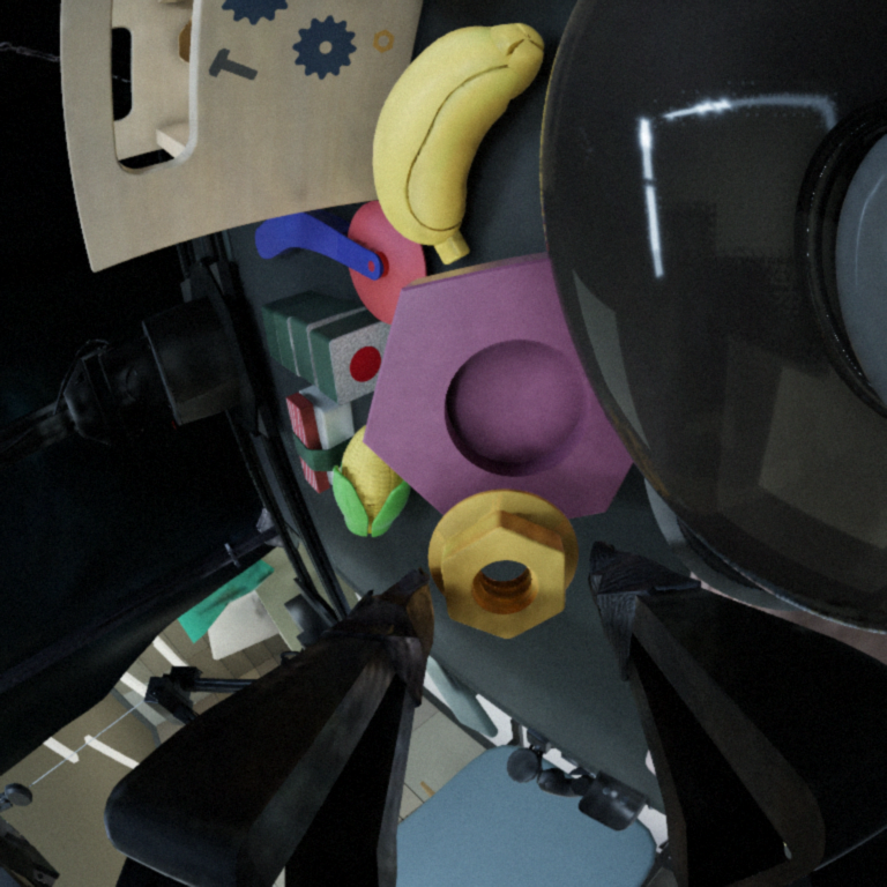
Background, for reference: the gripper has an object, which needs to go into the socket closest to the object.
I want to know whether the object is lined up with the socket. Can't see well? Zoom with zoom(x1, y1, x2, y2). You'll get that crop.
zoom(180, 260, 690, 770)
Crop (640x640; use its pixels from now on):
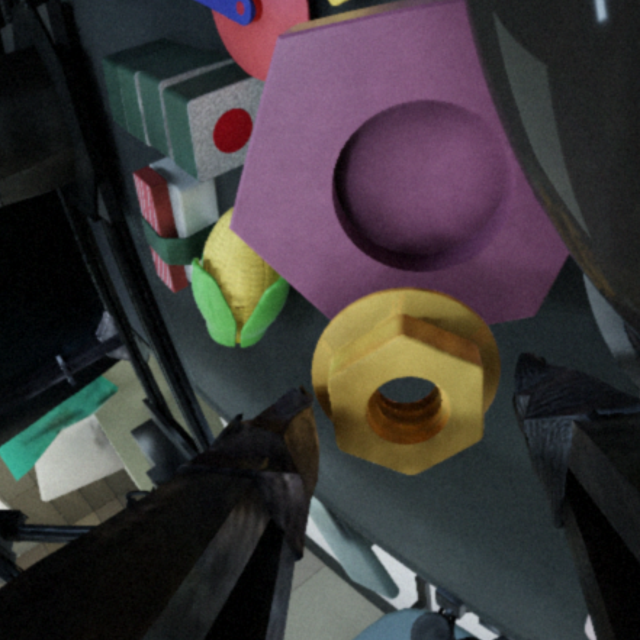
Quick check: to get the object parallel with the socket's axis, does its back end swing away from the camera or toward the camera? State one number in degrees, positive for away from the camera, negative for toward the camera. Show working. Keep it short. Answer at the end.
If it were straight, the object would be seen about 41° from end-on
It's seen about 31° from end-on
Its back end leans 41 - 31 = 10° toward the camera, so its leading end points away from the camera
So: 10
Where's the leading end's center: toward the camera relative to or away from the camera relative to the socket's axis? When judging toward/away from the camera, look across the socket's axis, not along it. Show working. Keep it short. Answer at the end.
Leading end at (406, 372), socket at (425, 191)
Gap along the axis ≈ 22.5 mm
Pushed straight in, it lands at (401, 304)
Its miss has a component of 108.2 px away from the camera
Scale that way ≈ 4.26 px/mm
Offset = 108.2 / 4.26 = 25.4 mm
So: away
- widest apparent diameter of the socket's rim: 184 px
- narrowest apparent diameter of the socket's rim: 170 px
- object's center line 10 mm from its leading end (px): (407, 402)
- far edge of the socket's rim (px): (435, 270)
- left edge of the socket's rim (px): (333, 205)
